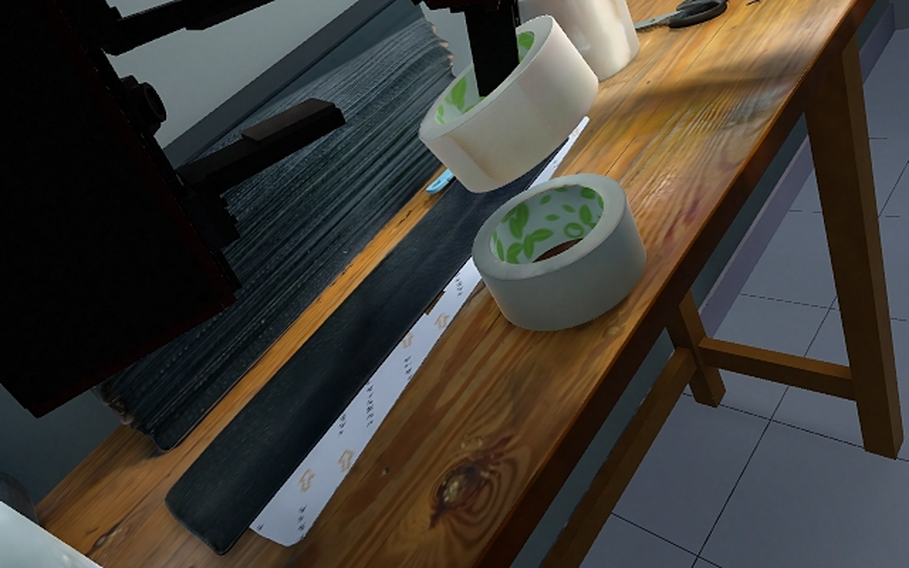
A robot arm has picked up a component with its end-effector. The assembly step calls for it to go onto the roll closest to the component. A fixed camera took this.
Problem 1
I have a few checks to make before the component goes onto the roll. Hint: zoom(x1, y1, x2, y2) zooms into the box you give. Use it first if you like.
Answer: zoom(310, 80, 660, 430)
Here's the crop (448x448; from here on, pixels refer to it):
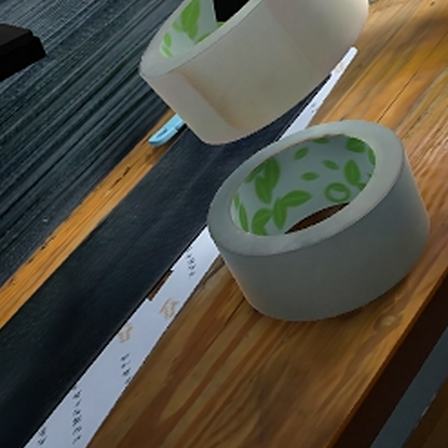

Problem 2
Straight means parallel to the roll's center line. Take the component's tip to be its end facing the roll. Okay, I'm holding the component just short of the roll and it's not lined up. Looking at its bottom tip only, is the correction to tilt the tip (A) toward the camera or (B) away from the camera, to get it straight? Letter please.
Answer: B

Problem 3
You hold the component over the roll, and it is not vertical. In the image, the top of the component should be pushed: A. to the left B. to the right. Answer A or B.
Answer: B

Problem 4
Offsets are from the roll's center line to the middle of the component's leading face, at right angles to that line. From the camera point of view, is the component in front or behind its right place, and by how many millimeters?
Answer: Behind, 29.6 mm

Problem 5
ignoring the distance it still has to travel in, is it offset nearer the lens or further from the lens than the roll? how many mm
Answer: further from the lens, 29.6 mm

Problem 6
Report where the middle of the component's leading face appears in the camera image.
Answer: (278, 67)

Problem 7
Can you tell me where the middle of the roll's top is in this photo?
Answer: (300, 183)

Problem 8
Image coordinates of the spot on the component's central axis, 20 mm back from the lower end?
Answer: (253, 37)

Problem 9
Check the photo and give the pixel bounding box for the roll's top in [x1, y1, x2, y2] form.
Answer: [206, 119, 402, 256]

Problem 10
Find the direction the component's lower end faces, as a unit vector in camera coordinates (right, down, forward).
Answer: [0.65, 0.63, 0.43]

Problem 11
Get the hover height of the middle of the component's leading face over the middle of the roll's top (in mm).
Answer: 48.6 mm

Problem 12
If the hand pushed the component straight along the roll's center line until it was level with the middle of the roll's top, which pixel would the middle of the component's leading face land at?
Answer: (314, 144)

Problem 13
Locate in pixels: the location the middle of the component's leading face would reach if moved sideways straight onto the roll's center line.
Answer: (262, 104)

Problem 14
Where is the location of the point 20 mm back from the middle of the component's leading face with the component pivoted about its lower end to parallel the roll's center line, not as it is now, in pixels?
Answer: (262, 32)
